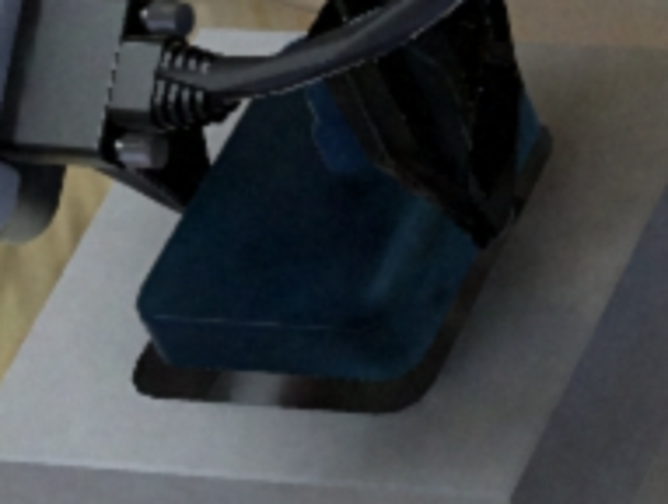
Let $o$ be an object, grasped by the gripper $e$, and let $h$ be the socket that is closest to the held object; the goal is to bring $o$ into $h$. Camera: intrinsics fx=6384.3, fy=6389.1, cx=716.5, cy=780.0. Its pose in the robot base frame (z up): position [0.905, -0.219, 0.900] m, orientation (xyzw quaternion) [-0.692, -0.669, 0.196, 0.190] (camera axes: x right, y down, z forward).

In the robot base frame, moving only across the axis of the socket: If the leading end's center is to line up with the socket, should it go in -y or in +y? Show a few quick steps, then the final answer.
Move right ≈ -2.3 mm, along [-0.35, 0.92, 0.20]
Move away from the camera ≈ -0.5 mm, along [-0.92, -0.29, -0.26]
y: -2.3 × 0.92 + -0.5 × -0.29 = -2.0 mm
So: -y

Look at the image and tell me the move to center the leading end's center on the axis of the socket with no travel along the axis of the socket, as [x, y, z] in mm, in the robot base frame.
[1.2, -2.0, -0.3]

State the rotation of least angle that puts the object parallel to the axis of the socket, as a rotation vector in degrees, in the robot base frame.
[-1, 0, 0]

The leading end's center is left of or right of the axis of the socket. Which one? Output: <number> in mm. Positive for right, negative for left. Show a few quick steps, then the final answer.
Leading end at (356, 228), socket at (348, 248)
Gap along the axis ≈ 2.6 mm
Pushed straight in, it lands at (362, 240)
Its miss has a component of 15.5 px right
Scale that way ≈ 6.64 px/mm
Offset = 15.5 / 6.64 = 2.3 mm
So: 2.3

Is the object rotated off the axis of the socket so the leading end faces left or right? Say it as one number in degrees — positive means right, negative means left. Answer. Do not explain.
1

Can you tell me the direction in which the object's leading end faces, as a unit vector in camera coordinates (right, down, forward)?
[0.32, 0.63, 0.71]

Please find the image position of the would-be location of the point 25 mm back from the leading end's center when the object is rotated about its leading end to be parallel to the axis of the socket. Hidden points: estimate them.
(299, 109)
